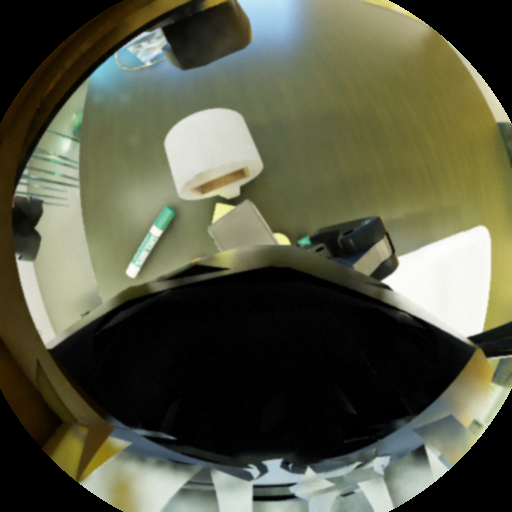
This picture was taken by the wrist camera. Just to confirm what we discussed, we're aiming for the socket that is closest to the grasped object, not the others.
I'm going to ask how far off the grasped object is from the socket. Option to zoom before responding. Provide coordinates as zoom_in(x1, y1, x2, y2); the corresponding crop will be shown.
zoom_in(160, 130, 290, 260)
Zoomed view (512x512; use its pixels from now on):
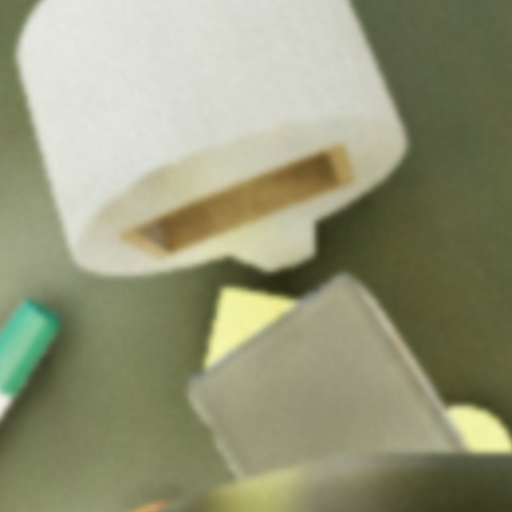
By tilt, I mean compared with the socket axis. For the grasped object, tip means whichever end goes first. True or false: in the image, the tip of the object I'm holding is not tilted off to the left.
False
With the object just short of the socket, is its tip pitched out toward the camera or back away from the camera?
Back away from the camera
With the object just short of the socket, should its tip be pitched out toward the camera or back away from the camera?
Out toward the camera
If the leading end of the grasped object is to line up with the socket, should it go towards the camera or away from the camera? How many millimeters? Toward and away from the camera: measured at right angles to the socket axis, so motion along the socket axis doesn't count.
Unclear from this view: somewhere between 13 mm towards and 1 mm away. I'd look again from closer, or from another side.
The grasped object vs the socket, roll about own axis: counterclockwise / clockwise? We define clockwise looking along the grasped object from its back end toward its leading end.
Counterclockwise
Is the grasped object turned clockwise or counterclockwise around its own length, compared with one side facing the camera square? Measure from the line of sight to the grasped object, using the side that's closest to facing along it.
Counterclockwise
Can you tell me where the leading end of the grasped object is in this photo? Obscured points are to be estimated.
(279, 335)
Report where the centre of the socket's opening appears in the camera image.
(242, 205)
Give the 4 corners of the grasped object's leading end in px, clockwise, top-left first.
(181, 384), (344, 268), (369, 293), (226, 393)
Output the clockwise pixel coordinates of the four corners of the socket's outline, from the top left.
(133, 230), (329, 150), (341, 185), (170, 253)
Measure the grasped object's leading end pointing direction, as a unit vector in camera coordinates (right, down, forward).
[-0.53, -0.85, 0.06]
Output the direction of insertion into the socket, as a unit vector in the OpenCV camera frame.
[-0.34, -0.94, -0.10]
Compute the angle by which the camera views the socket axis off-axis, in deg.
72 degrees
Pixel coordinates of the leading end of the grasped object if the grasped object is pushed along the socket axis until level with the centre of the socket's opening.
(236, 215)
